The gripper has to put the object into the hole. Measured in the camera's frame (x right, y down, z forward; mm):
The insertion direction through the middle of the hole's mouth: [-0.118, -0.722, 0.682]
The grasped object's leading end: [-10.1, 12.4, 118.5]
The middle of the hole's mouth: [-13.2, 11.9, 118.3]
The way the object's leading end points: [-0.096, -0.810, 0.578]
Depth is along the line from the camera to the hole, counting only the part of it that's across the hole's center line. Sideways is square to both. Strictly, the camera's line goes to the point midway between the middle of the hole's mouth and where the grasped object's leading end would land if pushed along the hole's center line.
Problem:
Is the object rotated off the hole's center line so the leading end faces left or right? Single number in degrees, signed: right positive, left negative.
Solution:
1

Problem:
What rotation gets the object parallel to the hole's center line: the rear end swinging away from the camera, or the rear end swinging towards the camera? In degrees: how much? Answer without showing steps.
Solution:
Towards, 8°

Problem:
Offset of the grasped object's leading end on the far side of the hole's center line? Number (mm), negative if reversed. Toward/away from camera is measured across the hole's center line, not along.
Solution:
0.4

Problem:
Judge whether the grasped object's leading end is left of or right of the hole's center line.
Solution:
Right
